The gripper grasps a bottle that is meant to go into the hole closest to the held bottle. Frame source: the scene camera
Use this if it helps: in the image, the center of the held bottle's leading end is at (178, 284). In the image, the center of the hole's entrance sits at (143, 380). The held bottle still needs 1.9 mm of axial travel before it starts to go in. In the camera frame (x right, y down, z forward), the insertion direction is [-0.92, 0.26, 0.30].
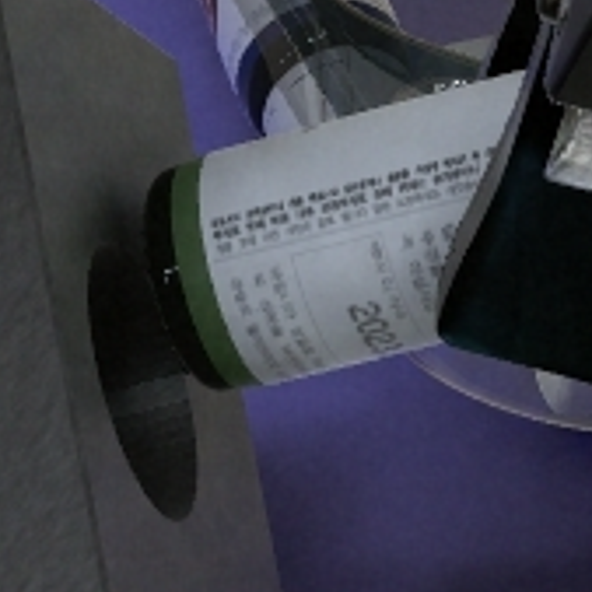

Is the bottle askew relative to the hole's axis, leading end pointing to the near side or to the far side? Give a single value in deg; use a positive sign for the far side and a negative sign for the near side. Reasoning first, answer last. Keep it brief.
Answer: If it were straight, the bottle would be seen about 74° from end-on
It's seen about 74° from end-on
Its back end leans 74 - 74 = 0°
=> 0

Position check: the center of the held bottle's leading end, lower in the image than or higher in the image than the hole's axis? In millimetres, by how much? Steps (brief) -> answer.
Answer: Leading end at (178, 284), hole at (143, 380)
Gap along the axis ≈ 1.9 mm
Pushed straight in, it lands at (161, 289)
Its miss has a component of 84.2 px toward the top of the picture
Scale that way ≈ 10.09 px/mm
Offset = 84.2 / 10.09 = 8.3 mm
=> 8.3 mm higher

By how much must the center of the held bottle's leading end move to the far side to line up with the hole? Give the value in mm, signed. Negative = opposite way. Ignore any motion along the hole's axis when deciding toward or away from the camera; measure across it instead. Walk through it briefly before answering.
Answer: Leading end at (178, 284), hole at (143, 380)
Gap along the axis ≈ 1.9 mm
Pushed straight in, it lands at (161, 289)
Its miss has a component of 40.7 px to the far side
Scale that way ≈ 2.83 px/mm
Offset = 40.7 / 2.83 = 14.4 mm
=> -14.4

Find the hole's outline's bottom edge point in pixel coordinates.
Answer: (182, 521)

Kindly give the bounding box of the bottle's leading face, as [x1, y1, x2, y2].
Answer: [135, 175, 218, 393]

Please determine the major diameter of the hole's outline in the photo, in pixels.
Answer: 290

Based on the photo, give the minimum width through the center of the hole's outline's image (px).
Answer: 82

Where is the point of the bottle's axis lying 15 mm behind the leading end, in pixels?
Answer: (318, 248)

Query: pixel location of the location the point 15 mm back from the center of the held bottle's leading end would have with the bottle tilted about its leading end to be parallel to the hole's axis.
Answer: (318, 245)

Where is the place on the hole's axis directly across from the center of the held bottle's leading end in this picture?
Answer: (161, 376)
